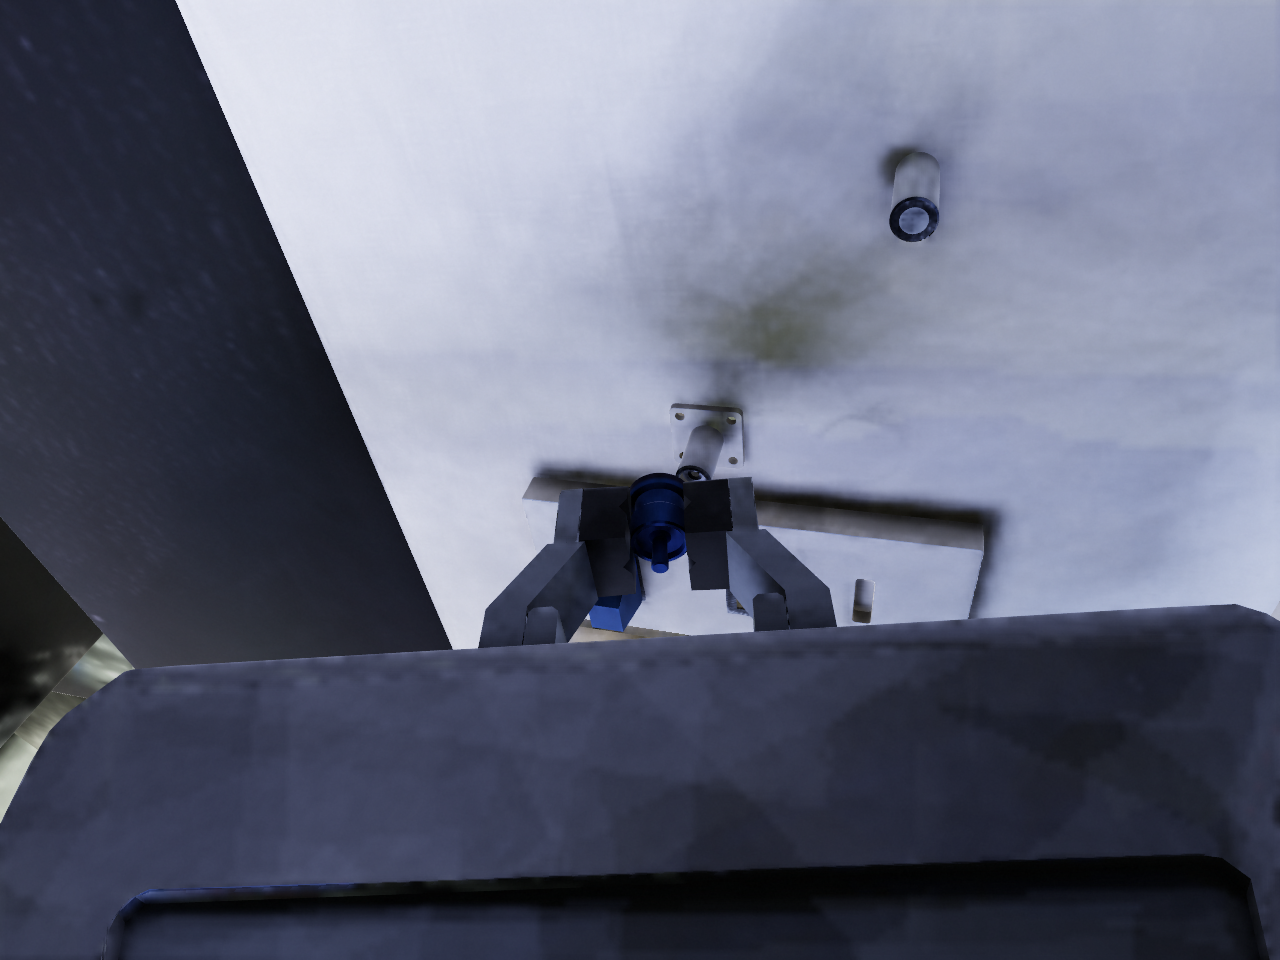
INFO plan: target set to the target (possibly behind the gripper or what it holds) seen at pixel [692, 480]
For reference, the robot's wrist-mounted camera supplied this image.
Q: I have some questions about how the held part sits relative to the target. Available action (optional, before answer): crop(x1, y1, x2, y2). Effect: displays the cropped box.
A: crop(590, 420, 760, 590)
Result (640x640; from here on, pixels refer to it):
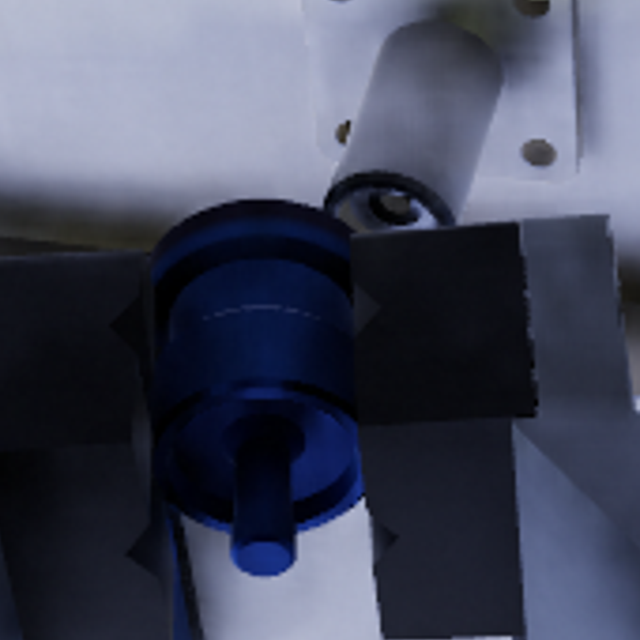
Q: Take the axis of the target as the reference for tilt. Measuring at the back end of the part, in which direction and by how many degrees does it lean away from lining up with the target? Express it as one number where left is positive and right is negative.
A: -14°
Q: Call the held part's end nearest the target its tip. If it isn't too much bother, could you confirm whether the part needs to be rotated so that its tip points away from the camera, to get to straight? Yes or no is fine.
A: No
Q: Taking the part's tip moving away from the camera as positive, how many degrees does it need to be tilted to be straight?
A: -4°
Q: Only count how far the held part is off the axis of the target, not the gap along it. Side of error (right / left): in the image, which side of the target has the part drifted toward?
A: Left
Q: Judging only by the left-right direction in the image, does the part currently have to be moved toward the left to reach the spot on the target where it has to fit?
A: No
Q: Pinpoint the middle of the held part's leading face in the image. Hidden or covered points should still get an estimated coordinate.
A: [261, 281]
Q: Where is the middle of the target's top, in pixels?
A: [386, 229]
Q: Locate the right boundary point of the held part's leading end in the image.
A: [377, 300]
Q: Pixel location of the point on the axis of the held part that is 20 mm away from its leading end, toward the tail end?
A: [263, 534]
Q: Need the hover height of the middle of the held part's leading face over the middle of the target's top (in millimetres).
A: 6 mm
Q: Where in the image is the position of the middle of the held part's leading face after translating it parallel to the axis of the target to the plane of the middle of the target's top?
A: [287, 210]
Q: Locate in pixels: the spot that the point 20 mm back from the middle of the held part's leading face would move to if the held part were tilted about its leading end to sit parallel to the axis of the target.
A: [171, 526]
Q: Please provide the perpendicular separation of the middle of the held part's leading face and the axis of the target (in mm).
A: 6 mm
